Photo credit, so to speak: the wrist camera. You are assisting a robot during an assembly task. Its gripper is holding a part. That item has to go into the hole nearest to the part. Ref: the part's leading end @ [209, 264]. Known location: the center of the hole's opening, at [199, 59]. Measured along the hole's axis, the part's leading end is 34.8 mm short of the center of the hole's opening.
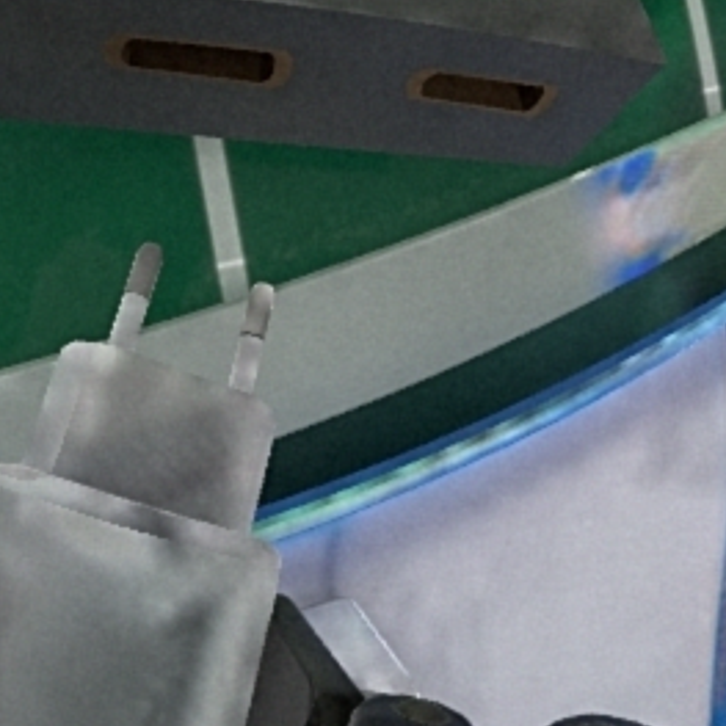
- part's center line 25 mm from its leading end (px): [165, 418]
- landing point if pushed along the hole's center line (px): [207, 82]
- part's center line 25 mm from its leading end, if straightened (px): [212, 425]

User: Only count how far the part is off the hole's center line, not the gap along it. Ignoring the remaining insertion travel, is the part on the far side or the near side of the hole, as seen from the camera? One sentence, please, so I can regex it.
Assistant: It is on the far side.

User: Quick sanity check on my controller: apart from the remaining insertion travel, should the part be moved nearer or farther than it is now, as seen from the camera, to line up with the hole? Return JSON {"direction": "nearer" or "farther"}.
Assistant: {"direction": "nearer"}

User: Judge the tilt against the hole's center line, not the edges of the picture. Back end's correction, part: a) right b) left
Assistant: a

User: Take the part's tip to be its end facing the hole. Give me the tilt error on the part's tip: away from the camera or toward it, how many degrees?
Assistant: Away from the camera, 2°
